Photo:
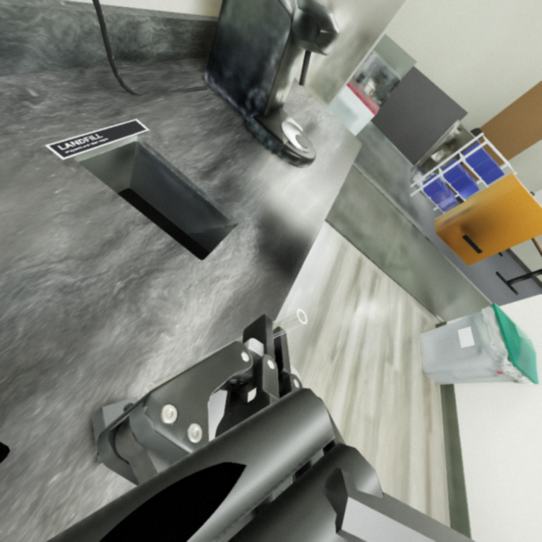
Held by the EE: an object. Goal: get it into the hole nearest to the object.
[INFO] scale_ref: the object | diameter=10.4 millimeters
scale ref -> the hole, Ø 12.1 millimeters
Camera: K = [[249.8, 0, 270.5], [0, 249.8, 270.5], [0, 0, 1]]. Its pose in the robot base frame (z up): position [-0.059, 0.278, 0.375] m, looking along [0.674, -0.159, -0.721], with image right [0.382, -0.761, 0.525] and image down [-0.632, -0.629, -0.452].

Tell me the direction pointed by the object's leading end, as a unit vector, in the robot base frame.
[-0.21, 0.17, -0.96]
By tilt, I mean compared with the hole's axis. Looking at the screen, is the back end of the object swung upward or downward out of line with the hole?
downward
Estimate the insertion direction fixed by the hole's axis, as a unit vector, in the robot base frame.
[-0.35, 0.07, -0.93]
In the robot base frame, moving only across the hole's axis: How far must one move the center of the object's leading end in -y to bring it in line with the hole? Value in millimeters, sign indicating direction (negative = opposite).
-0.4
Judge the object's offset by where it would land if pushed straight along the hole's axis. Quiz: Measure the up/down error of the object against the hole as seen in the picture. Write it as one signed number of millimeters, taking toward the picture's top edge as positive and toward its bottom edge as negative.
+9.7 mm
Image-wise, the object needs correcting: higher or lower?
Lower
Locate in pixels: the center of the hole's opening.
(129,408)
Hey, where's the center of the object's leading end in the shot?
(150,388)
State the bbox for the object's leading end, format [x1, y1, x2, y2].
[145, 382, 155, 393]
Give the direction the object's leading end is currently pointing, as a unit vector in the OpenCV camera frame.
[-0.71, 0.46, 0.53]
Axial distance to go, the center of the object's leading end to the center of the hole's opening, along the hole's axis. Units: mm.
35.2 mm
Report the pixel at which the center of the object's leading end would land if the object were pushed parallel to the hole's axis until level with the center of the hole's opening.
(135,400)
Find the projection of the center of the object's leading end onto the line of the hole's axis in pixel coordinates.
(144,396)
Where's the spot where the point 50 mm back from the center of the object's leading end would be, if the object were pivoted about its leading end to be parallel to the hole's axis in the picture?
(174,367)
